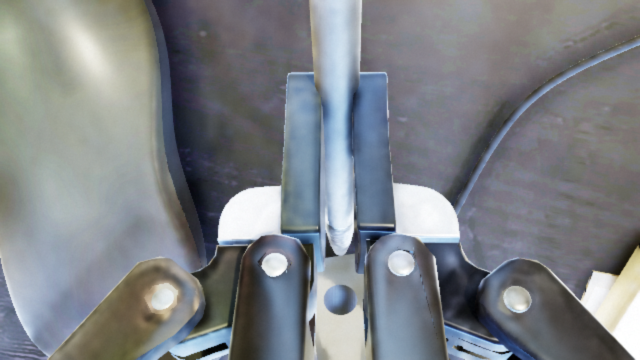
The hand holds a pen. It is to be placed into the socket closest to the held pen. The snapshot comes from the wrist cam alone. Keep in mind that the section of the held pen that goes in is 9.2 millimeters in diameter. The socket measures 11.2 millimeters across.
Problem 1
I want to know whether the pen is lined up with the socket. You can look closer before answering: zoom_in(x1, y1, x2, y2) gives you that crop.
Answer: zoom_in(290, 150, 460, 320)
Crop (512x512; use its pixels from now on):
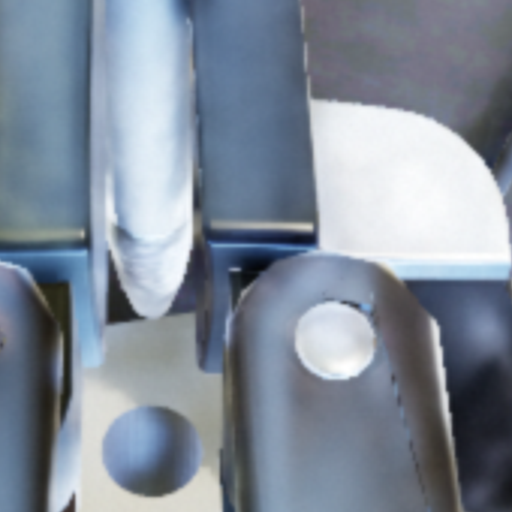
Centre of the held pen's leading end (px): (151, 300)
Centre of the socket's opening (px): (151, 450)
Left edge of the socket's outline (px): (101, 450)
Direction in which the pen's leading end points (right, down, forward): [0.04, 0.55, 0.83]
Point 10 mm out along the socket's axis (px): (151, 407)
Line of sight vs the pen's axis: 27 degrees
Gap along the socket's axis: 23.9 mm
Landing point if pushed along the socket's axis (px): (150, 412)
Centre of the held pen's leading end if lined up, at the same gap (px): (152, 341)
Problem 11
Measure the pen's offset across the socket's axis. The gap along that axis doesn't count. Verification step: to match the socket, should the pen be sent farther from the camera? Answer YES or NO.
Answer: NO
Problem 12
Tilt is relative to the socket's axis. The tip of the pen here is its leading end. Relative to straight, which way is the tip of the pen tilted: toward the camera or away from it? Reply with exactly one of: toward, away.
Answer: away
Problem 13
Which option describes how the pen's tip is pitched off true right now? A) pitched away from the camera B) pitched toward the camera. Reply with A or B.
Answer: A
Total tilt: 5 degrees
